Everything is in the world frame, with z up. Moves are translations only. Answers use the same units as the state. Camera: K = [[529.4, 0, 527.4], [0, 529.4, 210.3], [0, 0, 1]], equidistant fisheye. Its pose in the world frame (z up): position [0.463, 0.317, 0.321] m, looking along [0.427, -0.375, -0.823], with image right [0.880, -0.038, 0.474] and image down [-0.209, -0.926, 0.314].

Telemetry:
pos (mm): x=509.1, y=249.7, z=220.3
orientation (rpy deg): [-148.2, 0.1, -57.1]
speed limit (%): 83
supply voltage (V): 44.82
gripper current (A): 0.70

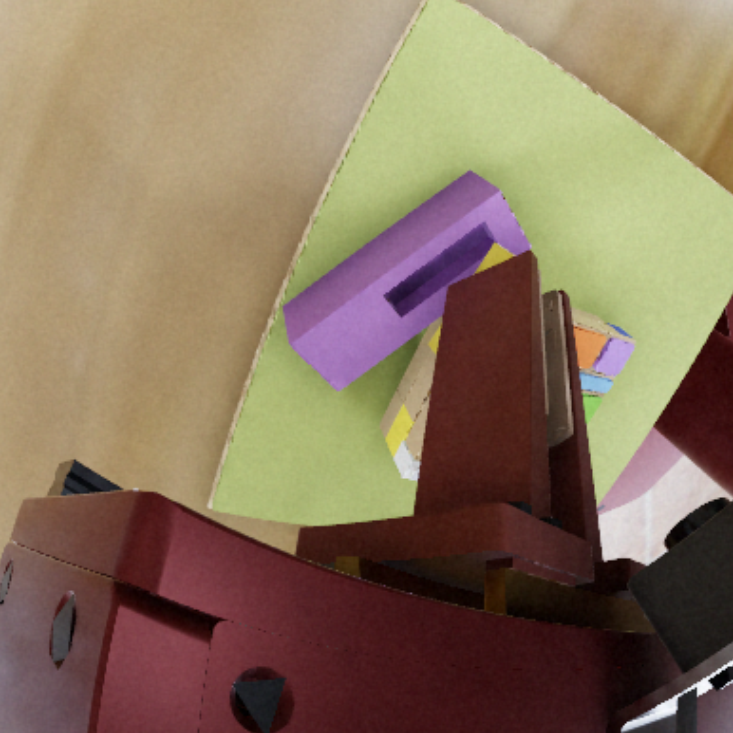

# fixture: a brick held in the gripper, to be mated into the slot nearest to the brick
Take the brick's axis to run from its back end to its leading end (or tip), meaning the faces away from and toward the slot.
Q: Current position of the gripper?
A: x=509.1, y=249.7, z=220.3

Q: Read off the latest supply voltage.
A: 44.82 V

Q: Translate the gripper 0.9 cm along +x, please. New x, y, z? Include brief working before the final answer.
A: Now at x=509.1, y=249.7, z=220.3
Move by x=9.0, y=0.0, z=0.0
x: 509.1 + 9.0 = 518.1
y: 249.7 + 0.0 = 249.7
z: 220.3 + 0.0 = 220.3
=> x=518.1, y=249.7, z=220.3

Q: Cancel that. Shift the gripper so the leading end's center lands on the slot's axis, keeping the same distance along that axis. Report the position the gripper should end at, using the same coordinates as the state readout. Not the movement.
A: x=504.2, y=256.7, z=220.3
